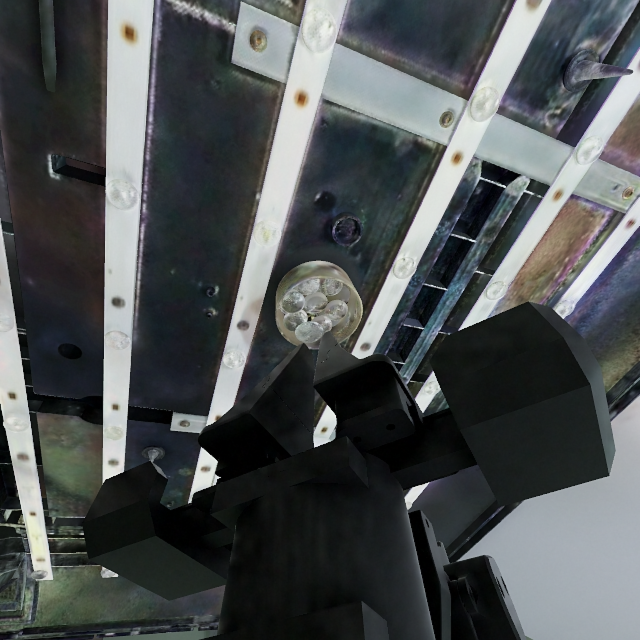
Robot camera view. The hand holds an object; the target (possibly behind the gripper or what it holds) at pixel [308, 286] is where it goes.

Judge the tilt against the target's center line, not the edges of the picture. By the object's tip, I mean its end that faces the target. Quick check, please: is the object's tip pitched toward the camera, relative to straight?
Yes
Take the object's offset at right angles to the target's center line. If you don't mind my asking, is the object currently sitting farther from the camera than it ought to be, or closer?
farther
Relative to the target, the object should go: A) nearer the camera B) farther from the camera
A
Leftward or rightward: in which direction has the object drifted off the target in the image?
Leftward
